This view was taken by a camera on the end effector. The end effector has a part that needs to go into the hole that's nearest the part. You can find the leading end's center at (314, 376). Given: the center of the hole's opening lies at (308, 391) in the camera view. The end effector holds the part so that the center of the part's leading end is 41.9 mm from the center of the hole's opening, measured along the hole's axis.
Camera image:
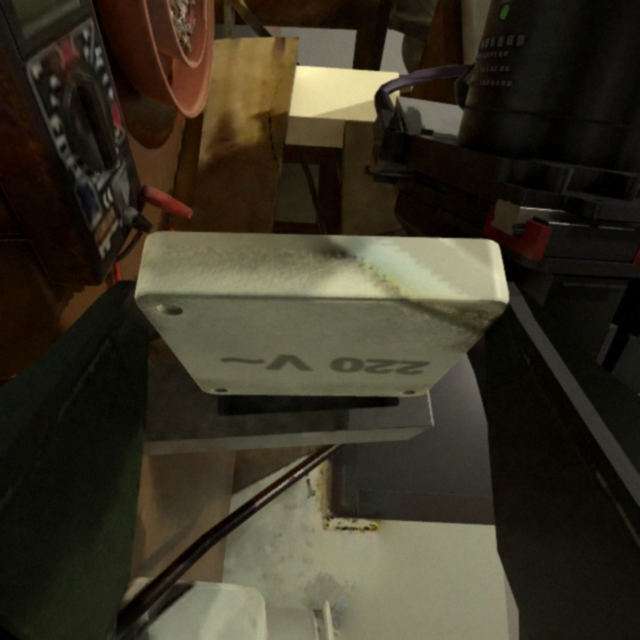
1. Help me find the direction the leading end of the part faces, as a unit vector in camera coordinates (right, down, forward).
[-0.04, 0.41, 0.91]
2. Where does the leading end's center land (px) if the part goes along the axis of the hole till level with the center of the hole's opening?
(312, 398)
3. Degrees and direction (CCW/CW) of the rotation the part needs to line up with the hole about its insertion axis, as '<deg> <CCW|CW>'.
4 CCW
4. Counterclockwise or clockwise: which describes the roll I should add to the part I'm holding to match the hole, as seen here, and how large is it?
Counterclockwise, 4°.
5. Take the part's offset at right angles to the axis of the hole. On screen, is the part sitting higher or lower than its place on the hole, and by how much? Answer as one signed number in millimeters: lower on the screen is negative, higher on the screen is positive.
-3 mm
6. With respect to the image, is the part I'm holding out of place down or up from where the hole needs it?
down
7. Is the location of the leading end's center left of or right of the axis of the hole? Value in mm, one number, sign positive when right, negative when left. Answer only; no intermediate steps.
2
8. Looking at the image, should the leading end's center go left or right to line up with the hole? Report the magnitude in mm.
2 mm left
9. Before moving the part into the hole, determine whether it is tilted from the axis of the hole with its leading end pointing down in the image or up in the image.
down
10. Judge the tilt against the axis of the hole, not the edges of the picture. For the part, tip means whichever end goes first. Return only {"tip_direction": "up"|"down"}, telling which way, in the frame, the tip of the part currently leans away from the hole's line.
{"tip_direction": "down"}
